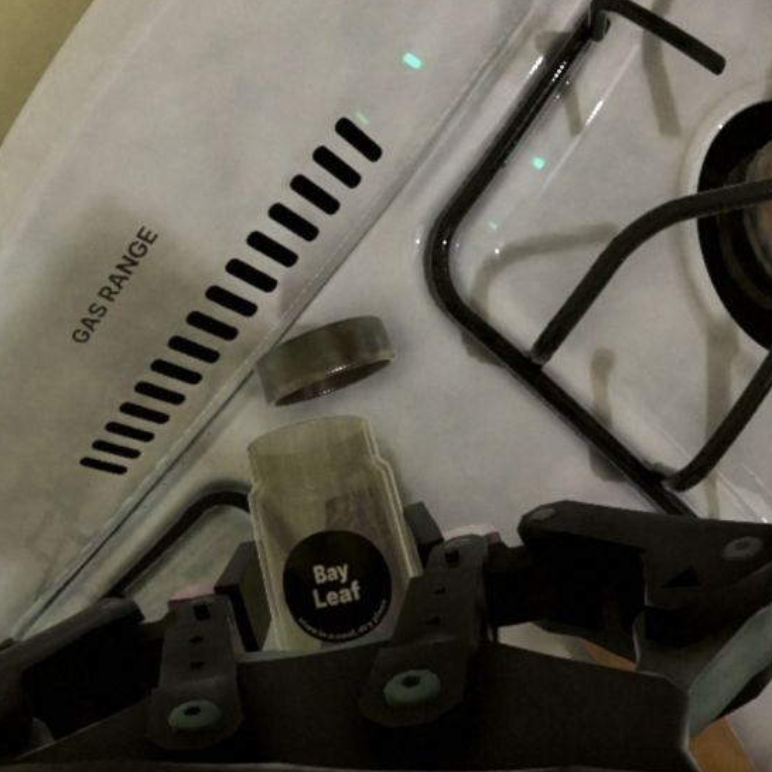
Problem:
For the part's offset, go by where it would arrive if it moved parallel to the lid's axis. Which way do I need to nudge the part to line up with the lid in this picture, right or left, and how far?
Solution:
Right, 12.8 mm
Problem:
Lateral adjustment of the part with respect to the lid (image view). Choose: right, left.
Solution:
Right
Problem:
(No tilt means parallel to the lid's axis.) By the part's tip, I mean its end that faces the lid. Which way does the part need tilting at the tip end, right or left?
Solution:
Left
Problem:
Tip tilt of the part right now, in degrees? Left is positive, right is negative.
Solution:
-5.8°
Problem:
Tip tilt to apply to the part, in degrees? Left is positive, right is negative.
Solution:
+5.8°
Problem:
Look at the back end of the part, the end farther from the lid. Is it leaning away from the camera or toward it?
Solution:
Toward it
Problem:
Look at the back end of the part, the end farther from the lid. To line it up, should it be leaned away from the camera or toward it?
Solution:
Away
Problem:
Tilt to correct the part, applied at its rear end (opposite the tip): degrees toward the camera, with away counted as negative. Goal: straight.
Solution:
-12.2°
